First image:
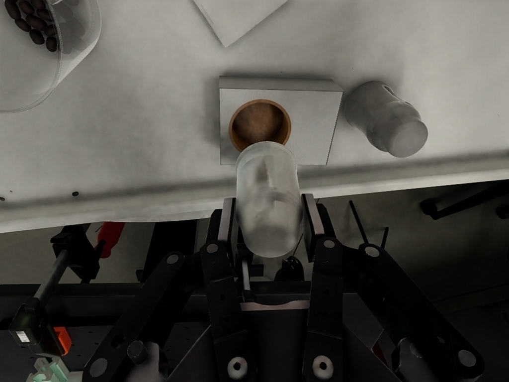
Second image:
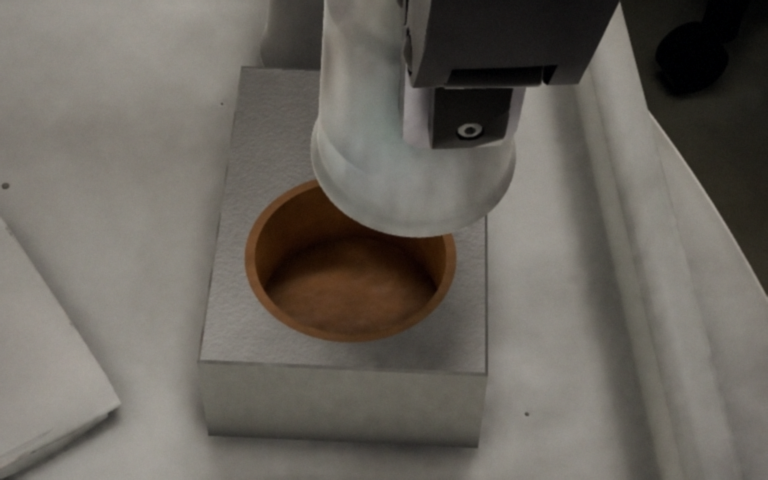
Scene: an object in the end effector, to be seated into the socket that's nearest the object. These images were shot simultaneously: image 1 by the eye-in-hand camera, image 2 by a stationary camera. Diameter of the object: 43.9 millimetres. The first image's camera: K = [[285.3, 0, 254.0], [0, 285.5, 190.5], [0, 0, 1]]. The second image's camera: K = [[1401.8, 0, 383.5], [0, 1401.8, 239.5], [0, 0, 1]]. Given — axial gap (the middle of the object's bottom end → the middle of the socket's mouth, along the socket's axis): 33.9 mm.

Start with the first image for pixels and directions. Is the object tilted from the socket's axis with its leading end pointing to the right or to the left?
Right
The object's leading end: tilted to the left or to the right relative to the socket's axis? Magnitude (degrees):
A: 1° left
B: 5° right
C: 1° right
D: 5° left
B
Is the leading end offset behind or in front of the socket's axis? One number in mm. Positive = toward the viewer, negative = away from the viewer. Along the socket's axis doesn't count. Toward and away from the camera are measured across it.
-13
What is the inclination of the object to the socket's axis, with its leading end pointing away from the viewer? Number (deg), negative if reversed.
-1
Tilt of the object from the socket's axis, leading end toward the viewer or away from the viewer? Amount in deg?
1° toward
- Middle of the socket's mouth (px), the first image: [260, 130]
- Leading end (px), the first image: [266, 167]
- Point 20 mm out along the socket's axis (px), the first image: [263, 142]
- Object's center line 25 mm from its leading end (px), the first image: [267, 189]
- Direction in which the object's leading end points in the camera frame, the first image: [-0.01, -0.62, 0.78]
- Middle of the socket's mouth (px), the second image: [350, 254]
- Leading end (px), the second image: [412, 154]
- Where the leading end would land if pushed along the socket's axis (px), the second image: [408, 251]
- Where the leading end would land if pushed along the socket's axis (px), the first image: [261, 145]
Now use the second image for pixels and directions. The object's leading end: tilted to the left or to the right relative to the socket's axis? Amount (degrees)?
2° left
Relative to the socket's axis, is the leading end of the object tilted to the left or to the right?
Left
